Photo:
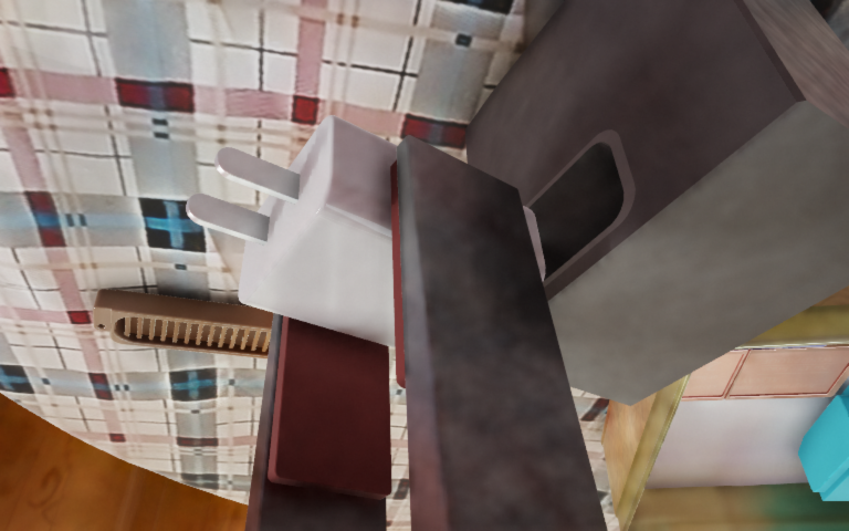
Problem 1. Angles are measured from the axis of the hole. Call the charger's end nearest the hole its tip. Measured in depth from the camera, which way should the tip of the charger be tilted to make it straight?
Toward the camera

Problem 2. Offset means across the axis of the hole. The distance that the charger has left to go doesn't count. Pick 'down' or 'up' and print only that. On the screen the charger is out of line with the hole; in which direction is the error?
down

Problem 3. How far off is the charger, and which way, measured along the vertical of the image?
18.4 mm toward the bottom

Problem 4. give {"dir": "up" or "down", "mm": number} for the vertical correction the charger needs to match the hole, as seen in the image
{"dir": "up", "mm": 18.4}
